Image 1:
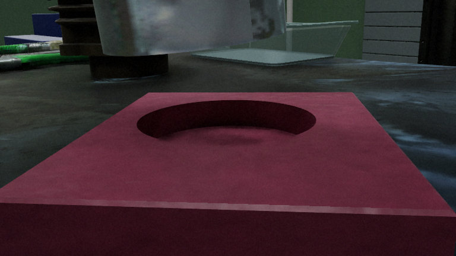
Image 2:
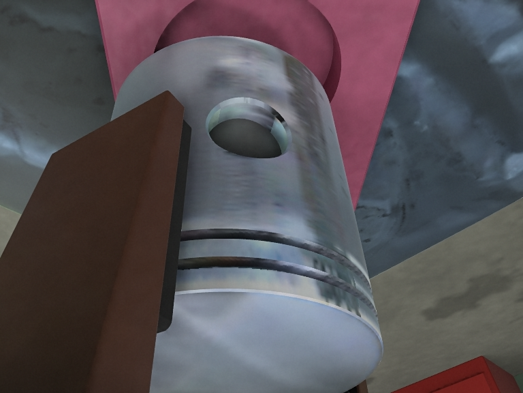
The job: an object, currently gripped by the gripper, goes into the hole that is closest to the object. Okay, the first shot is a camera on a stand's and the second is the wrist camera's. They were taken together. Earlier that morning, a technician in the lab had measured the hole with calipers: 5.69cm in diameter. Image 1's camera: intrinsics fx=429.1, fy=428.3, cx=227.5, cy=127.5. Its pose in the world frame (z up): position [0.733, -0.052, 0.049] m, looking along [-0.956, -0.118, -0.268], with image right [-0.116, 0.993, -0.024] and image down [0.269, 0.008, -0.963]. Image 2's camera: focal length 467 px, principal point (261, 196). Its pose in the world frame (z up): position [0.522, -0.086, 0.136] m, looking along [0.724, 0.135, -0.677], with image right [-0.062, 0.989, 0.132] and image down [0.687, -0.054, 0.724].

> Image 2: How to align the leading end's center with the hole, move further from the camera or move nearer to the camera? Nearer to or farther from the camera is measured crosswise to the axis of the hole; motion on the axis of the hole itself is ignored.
further
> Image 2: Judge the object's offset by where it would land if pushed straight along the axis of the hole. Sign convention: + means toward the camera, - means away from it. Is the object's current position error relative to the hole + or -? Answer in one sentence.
The error is +.
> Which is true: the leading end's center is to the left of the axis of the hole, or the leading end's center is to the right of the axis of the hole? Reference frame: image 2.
left
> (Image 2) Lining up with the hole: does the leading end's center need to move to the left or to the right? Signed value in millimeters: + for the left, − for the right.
-8.9
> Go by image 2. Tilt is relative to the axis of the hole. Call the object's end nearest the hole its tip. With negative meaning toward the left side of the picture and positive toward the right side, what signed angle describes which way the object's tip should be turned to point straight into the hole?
-5°
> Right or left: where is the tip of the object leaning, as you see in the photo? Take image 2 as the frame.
right
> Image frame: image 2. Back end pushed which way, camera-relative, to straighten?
Toward the camera.
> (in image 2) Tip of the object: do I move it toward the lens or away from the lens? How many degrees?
Away from the lens, 2°
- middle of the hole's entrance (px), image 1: (226, 118)
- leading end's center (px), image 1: (195, 39)
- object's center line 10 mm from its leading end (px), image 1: (191, 6)
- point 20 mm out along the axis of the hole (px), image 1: (224, 55)
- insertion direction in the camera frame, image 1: [0.02, 0.96, 0.27]
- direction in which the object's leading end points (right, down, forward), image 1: [0.11, 0.95, 0.30]
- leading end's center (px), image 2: (224, 134)
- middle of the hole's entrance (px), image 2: (248, 80)
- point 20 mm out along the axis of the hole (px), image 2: (256, 121)
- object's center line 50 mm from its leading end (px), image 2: (223, 309)
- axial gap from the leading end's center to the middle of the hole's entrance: 25.1 mm
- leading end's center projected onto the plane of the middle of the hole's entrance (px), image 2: (218, 80)
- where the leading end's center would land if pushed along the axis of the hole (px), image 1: (198, 117)
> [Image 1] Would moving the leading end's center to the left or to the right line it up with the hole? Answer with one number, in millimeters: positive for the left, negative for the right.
-8.9
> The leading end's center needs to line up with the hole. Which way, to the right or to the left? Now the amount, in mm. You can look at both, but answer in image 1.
right, 8.9 mm
